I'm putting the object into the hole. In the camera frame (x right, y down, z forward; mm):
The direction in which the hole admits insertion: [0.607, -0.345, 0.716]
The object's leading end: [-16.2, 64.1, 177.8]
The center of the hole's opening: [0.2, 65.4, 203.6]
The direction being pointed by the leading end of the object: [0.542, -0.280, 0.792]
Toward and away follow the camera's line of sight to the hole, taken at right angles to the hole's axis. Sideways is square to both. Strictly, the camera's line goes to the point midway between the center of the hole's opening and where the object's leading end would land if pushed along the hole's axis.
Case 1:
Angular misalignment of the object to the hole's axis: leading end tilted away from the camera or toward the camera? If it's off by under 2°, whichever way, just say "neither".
away

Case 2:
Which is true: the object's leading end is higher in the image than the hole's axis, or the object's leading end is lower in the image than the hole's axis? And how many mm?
6 mm higher

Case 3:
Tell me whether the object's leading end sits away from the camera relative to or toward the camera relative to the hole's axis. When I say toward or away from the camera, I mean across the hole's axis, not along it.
toward
